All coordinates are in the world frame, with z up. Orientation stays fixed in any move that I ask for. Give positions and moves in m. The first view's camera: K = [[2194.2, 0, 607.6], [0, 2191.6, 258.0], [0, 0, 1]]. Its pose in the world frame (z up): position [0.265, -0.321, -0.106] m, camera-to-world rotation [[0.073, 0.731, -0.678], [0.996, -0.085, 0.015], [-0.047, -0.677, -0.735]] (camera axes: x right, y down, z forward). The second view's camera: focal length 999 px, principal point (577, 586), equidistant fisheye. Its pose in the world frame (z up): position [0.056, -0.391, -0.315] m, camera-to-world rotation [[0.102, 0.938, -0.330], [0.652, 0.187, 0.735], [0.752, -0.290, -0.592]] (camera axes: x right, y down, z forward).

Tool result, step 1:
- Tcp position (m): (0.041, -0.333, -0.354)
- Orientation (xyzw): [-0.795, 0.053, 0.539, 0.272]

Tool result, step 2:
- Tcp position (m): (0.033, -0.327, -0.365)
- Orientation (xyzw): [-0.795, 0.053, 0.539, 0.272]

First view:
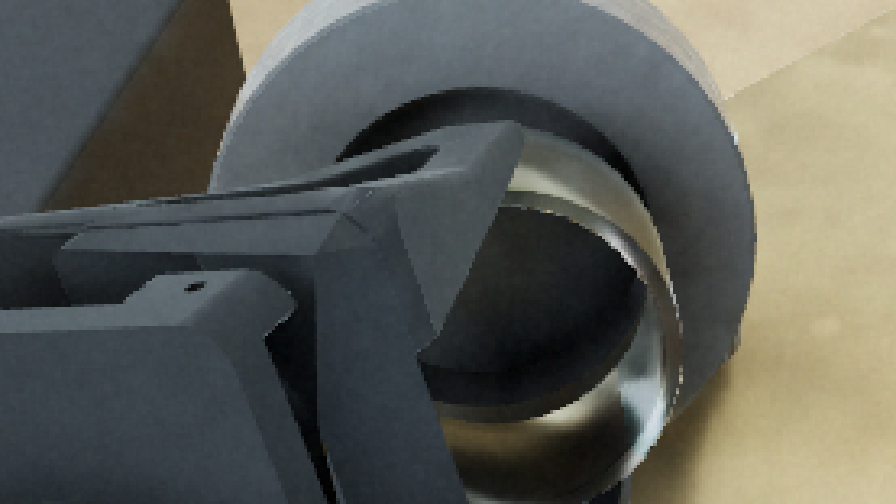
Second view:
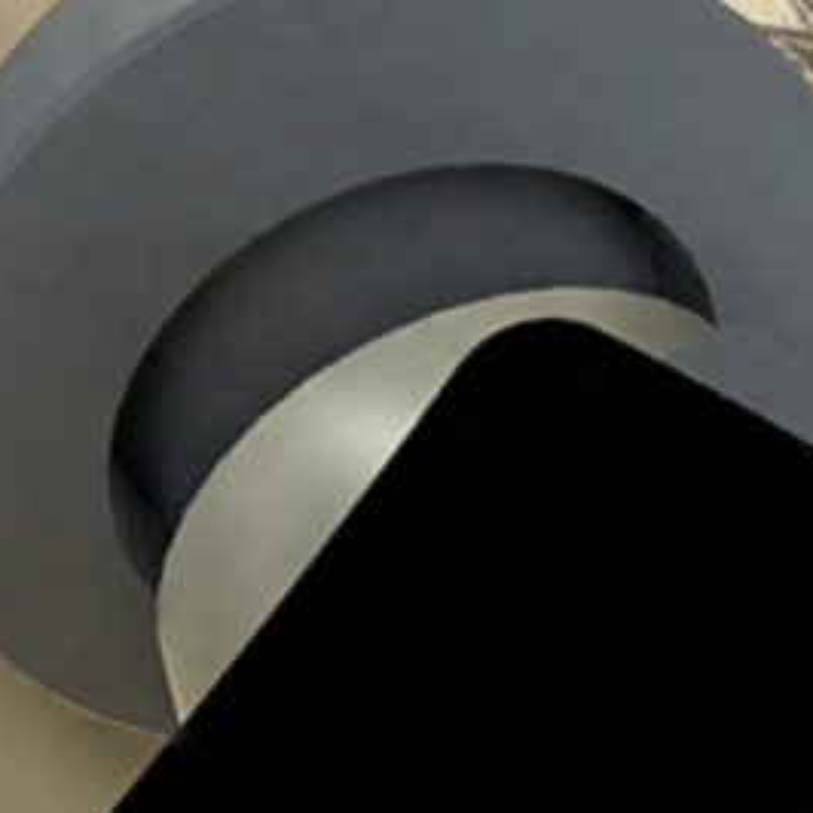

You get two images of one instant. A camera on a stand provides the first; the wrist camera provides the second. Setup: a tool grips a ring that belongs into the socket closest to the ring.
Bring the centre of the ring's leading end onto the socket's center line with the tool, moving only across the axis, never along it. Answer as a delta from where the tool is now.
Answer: (-0.001, -0.002, 0.001)
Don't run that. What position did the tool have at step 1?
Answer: (0.041, -0.333, -0.354)
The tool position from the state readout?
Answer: (0.033, -0.327, -0.365)
